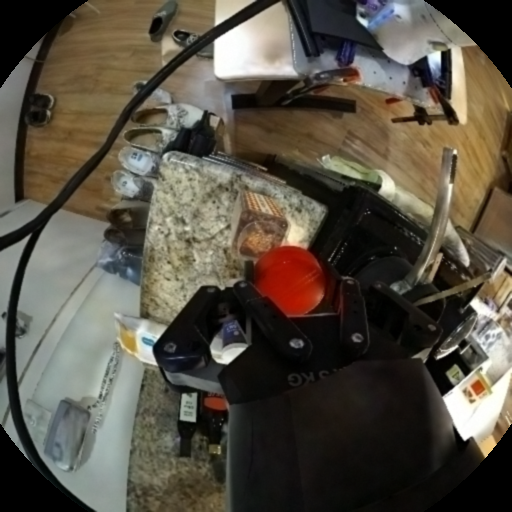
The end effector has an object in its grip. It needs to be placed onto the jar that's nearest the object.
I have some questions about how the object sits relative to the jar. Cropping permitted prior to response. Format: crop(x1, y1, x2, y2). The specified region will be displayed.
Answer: crop(210, 190, 330, 310)
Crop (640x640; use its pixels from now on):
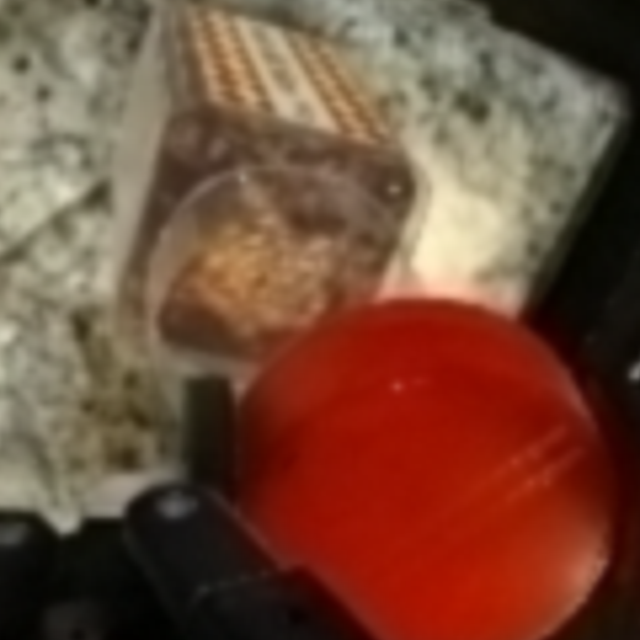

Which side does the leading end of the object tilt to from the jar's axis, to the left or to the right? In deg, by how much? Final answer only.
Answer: Right, 3 deg

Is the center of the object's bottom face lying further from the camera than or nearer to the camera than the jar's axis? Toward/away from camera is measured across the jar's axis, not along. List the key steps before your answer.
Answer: Leading end at (406, 463), jar at (293, 343)
Gap along the axis ≈ 36.9 mm
Pushed straight on, it lands at (359, 345)
Its miss has a component of 23.3 px further from the camera
Scale that way ≈ 4.71 px/mm
Offset = 23.3 / 4.71 = 4.9 mm
Answer: Further

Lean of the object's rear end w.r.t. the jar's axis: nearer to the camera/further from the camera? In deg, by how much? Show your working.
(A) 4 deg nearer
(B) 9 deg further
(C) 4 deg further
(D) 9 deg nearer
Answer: Leading end at (406, 463)
20 mm back along its center line: (428, 540)
If it were straight, that would be at (438, 546)
The difference has a component of 7.9 px nearer to the camera
At about 5.18 px/mm, that's 7.9 / 5.18 = 1.5 mm
Its rear end leans asin(1.5 / 20) = 4° that way, so its leading end points further from the camera
Answer: A

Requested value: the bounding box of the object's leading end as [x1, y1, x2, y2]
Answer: [221, 295, 582, 603]

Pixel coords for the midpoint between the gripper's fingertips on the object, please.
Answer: (405, 424)

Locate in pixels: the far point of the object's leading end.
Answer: (447, 596)

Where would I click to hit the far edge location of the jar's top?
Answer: (332, 450)

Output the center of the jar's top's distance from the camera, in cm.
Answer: 20.2 cm
